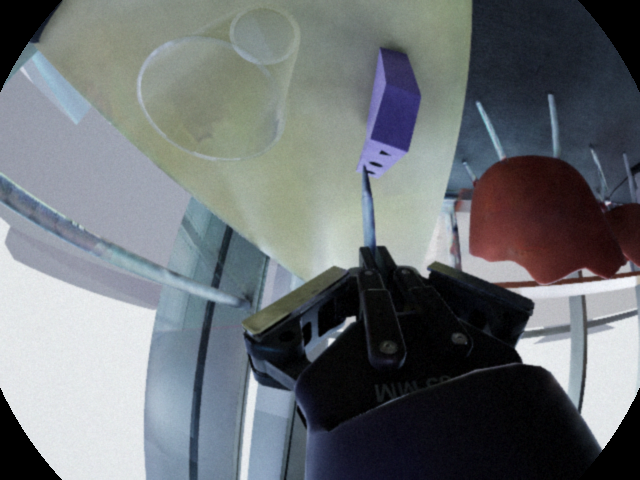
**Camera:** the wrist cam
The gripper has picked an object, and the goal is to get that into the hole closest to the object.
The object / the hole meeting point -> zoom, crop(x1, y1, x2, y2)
crop(310, 130, 410, 230)
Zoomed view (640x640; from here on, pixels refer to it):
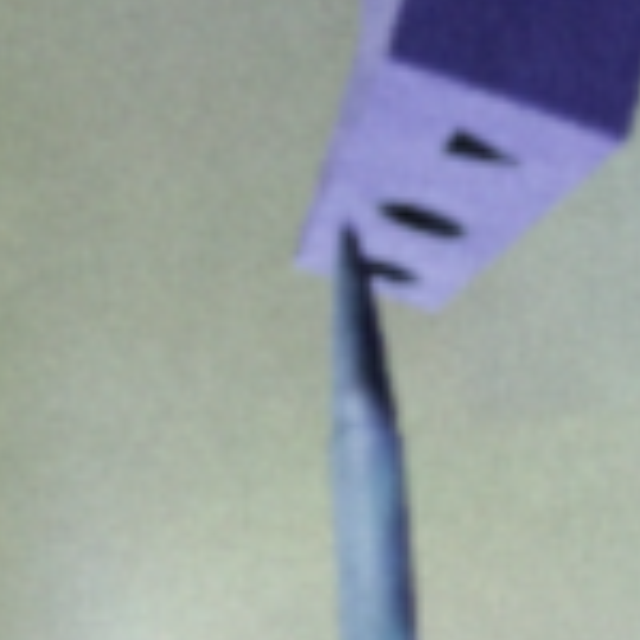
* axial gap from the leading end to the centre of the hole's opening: 2.8 mm

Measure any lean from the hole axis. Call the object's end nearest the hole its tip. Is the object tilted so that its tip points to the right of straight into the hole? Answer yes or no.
no
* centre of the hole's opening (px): (421, 220)

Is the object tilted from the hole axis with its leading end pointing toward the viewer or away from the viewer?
away
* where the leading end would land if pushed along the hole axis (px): (351, 197)
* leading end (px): (345, 217)
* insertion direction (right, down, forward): [0.30, -0.95, -0.11]
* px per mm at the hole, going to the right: 7.9
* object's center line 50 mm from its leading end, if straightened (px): (229, 595)
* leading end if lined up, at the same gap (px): (415, 240)
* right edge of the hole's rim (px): (464, 234)
